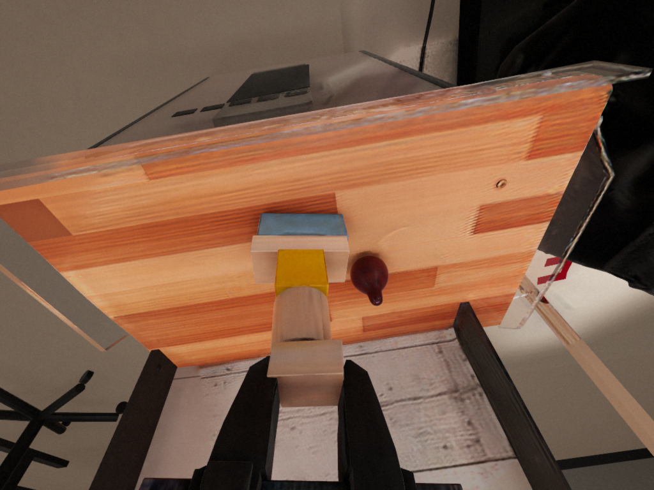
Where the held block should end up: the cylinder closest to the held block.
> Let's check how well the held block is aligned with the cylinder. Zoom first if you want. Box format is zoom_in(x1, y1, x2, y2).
zoom_in(210, 270, 380, 440)
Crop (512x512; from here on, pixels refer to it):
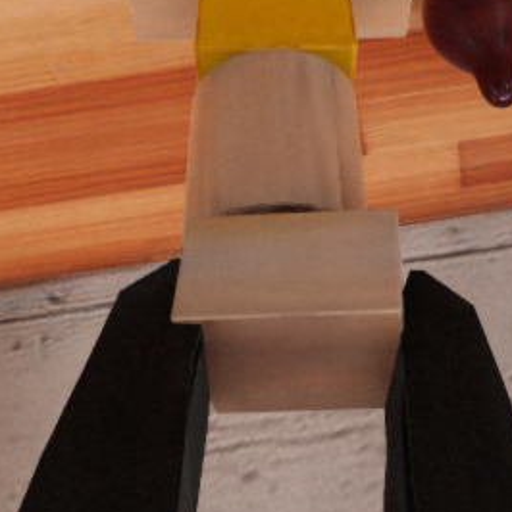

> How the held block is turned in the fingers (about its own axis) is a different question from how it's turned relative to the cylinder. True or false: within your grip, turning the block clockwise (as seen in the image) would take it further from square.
False

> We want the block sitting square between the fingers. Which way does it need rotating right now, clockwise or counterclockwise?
It needs rotating clockwise, by 9°.

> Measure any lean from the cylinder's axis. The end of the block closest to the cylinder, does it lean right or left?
It leans right.

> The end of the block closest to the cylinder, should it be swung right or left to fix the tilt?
It should be swung left.

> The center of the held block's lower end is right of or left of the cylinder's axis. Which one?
right

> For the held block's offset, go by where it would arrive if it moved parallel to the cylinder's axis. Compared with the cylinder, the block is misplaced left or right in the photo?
Right

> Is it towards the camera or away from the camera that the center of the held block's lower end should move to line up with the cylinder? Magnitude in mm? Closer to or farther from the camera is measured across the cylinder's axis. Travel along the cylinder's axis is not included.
1.6 mm away

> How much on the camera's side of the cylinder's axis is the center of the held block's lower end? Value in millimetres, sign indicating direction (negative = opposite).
1.6

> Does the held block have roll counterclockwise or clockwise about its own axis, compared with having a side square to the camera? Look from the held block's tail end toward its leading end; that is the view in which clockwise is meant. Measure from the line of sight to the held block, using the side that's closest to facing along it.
counterclockwise

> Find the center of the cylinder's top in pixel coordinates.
(277, 257)

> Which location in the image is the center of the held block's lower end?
(305, 265)

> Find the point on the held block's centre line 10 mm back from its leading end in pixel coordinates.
(301, 333)

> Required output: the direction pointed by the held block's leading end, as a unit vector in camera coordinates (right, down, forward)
[0.00, -0.63, 0.78]

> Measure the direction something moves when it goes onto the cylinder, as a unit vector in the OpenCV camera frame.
[-0.08, -0.63, 0.77]

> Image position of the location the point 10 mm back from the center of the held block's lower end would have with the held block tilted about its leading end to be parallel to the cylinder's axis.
(307, 333)

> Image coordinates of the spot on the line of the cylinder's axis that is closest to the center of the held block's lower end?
(277, 272)

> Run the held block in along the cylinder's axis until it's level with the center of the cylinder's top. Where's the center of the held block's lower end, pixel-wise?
(304, 250)
